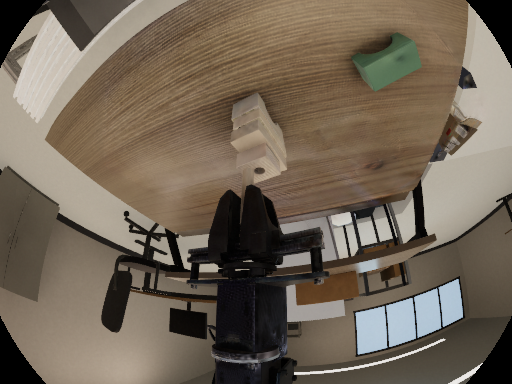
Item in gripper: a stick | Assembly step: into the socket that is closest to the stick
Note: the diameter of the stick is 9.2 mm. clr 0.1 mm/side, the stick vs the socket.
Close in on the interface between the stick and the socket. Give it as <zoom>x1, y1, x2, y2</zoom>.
<zoom>190, 130, 290, 230</zoom>
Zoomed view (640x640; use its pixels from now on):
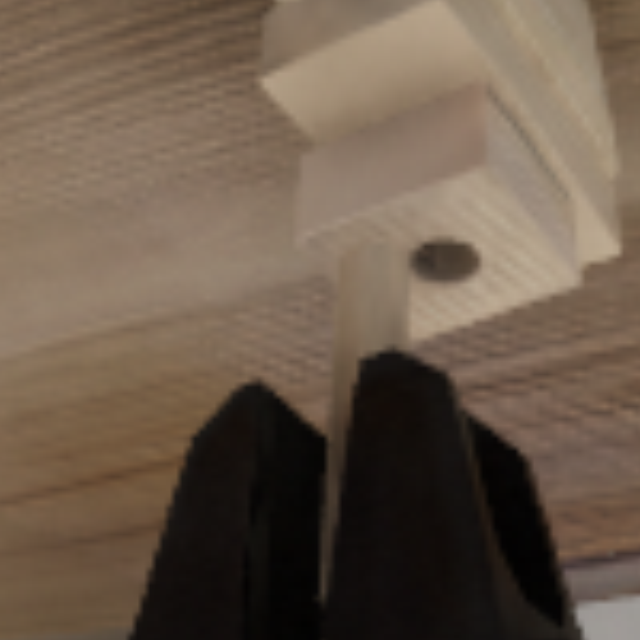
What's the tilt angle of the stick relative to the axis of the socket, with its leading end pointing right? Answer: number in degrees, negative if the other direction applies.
1
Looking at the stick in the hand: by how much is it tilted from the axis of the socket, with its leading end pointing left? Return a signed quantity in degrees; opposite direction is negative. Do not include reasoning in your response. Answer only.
-1
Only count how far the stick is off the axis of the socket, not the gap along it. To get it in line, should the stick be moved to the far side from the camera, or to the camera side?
To the far side from the camera, 8 mm.
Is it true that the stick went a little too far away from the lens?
No
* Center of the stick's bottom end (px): (373, 264)
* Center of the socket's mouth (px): (445, 264)
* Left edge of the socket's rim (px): (409, 264)
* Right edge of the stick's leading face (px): (409, 264)
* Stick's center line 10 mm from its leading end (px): (371, 326)
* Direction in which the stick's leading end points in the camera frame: [0.01, -0.84, 0.55]
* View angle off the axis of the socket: 51 deg
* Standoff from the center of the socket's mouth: 6 mm
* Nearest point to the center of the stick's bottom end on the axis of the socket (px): (446, 300)
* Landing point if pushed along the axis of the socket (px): (374, 227)
